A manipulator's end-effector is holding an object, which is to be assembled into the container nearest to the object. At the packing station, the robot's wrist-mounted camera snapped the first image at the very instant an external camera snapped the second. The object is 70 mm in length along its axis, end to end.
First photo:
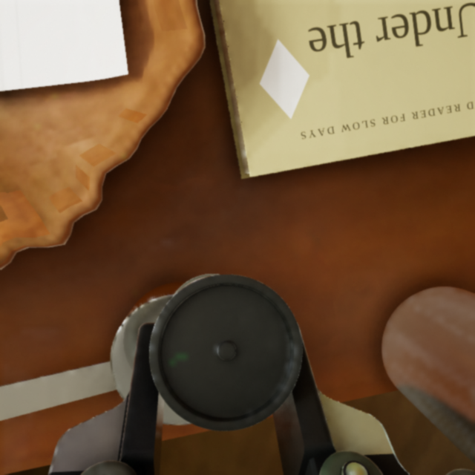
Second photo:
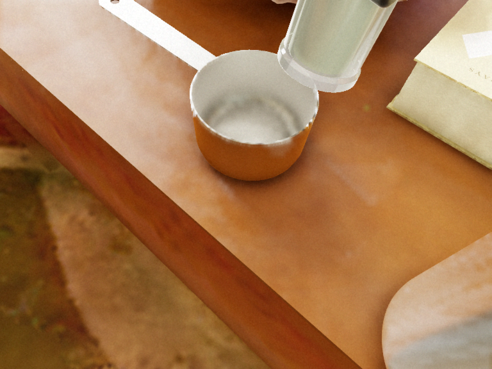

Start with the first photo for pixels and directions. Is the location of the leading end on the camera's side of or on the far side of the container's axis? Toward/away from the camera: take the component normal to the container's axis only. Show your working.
The first photo: leading end at (211, 319), container at (179, 360)
The second photo: leading end at (317, 65), container at (254, 92)
Let g be the gap along the axis, d the offset away from the first photo's camera, and s the offset to the right in the first photo
s ≈ 12.2 mm
In the first photo it looks -15.2 mm out along the axis: 0.38 g + 0.92 d - 0.08 s = -15.2
In the second photo it looks 12.8 mm out along the axis: 0.72 g - 0.48 d - 0.51 s = 12.8
Solving: g = 12.6 mm, d = -20.7 mm
So: camera's side

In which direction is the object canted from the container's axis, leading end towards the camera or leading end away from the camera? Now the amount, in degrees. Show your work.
If it were straight, the object would be seen about 17° from end-on
It's seen about 6° from end-on
Its rear end leans 17 - 6 = 11° towards the camera, so its leading end points away from the camera
So: away, 11°

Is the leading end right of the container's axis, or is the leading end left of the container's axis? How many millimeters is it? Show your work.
Leading end at (211, 319), container at (179, 360)
Gap along the axis ≈ 12.6 mm
Pushed straight in, it lands at (210, 309)
Its miss has a component of 31.0 px right
Scale that way ≈ 2.54 px/mm
Offset = 31.0 / 2.54 = 12.2 mm
So: right, 12.2 mm

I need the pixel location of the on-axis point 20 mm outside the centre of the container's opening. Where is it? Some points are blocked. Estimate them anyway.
(177, 383)

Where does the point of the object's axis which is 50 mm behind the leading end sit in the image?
(220, 338)

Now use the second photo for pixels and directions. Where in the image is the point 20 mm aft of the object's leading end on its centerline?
(338, 17)

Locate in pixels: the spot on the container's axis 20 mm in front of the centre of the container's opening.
(259, 52)

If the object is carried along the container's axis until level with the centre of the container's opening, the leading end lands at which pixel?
(310, 89)

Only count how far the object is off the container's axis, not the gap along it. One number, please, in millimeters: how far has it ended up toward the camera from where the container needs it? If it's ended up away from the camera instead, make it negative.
-7.8 mm

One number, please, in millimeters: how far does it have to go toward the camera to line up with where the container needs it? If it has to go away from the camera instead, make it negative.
+7.8 mm
